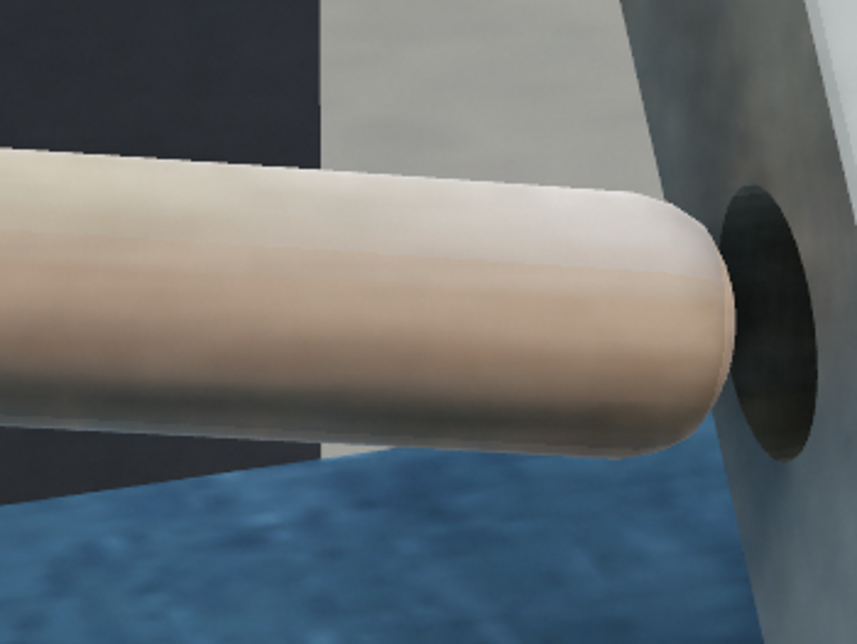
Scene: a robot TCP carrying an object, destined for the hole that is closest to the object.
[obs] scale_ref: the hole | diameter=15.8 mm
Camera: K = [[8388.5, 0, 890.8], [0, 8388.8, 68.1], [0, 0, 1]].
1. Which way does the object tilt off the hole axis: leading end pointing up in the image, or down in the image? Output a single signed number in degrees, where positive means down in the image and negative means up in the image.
10

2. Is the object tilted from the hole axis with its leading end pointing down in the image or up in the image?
down

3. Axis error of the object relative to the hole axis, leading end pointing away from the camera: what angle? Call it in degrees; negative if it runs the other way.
5
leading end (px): (707, 330)
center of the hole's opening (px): (767, 323)
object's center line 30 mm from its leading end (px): (196, 301)
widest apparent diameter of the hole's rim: 279 px
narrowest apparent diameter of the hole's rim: 92 px
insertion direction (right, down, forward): [0.93, -0.12, 0.34]
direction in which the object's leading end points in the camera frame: [0.91, 0.07, 0.41]
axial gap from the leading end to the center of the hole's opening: 4 mm
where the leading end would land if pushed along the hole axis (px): (766, 322)
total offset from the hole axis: 0 mm
